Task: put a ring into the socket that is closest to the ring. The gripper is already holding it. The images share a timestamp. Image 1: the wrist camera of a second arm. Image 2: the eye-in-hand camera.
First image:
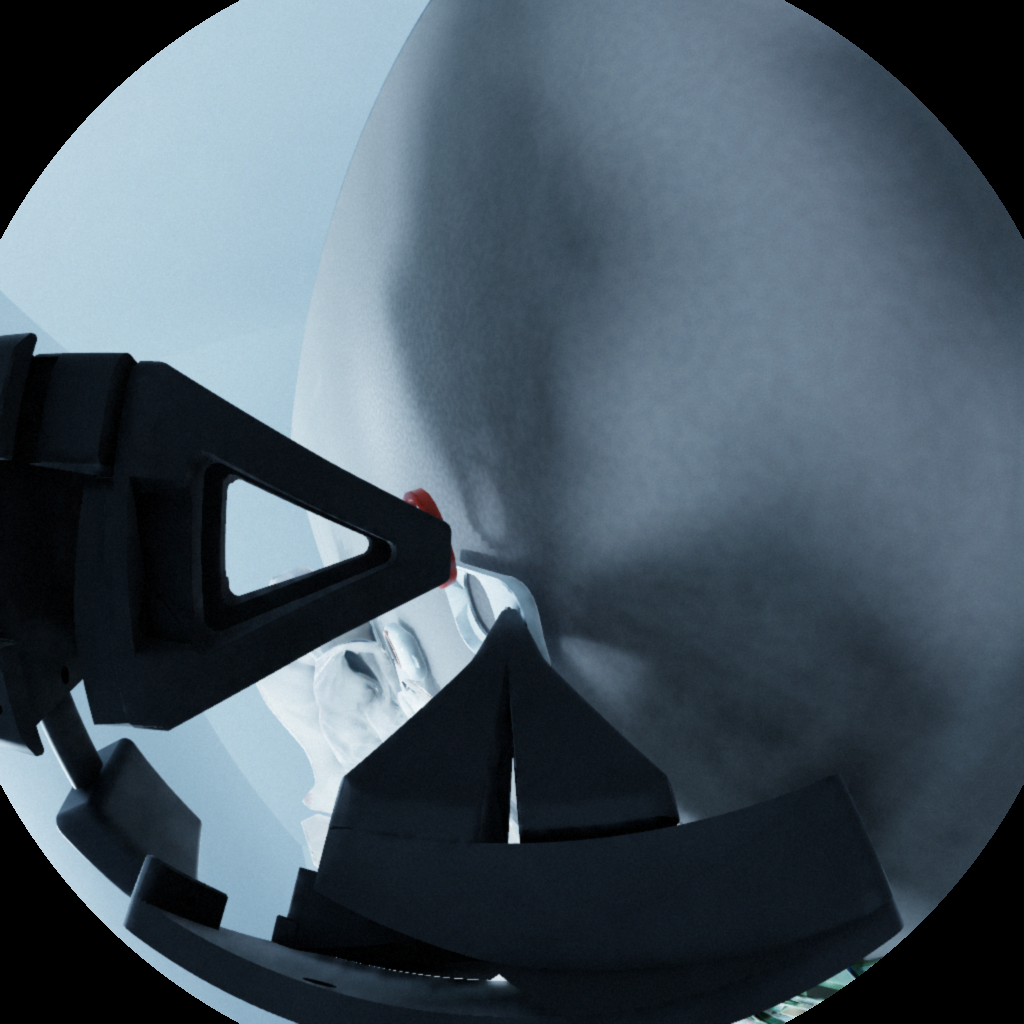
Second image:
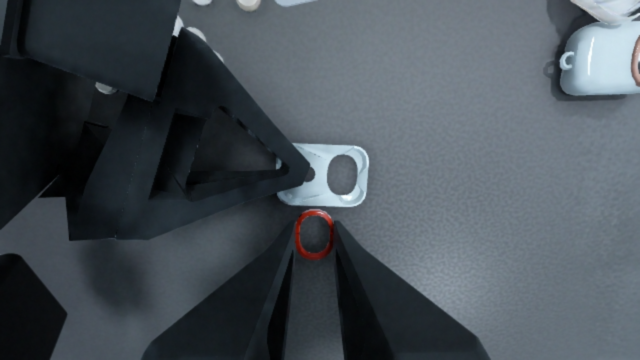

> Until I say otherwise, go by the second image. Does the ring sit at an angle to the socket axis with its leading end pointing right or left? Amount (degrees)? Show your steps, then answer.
Leading end at (314, 233)
10 mm back along its center line: (314, 241)
If it were straight, that would be at (314, 241)
The difference has a component of 0.1 px left
At about 1.94 px/mm, that's 0.1 / 1.94 = 0.1 mm
Its back end leans asin(0.1 / 10) = 1° that way, so its leading end points right
Answer: 1 degree right
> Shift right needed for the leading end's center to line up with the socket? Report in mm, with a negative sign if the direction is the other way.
+8.4
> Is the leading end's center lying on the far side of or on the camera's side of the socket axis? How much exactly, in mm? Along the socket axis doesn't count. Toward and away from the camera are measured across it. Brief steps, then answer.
The second image: leading end at (314, 233), socket at (322, 175)
The first image: leading end at (434, 536), socket at (484, 621)
Let g be the gap along the axis, d the offset away from the second image's camera, and s the offset to the right in the second image
s ≈ -8.4 mm
In the second image it looks 29.0 mm out along the axis: 0.16 g + 0.96 d + 0.22 s = 29.0
In the first image it looks 2.4 mm out along the axis: 0.94 g - 0.1 d + 0.34 s = 2.4
Solving: g = 8.9 mm, d = 30.7 mm
Answer: 30.7 mm to the far side
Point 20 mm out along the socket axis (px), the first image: (428, 647)
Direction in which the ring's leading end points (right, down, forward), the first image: [0.80, -0.31, 0.51]
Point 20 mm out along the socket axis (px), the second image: (324, 182)
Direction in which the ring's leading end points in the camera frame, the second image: [-0.04, -0.15, 0.99]
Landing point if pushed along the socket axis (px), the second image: (314, 227)
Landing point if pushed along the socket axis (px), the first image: (462, 526)
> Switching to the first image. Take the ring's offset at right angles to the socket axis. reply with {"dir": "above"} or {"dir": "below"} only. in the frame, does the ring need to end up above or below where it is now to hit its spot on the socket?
{"dir": "below"}
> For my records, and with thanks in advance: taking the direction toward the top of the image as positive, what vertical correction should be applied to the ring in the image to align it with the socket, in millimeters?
-28.7 mm
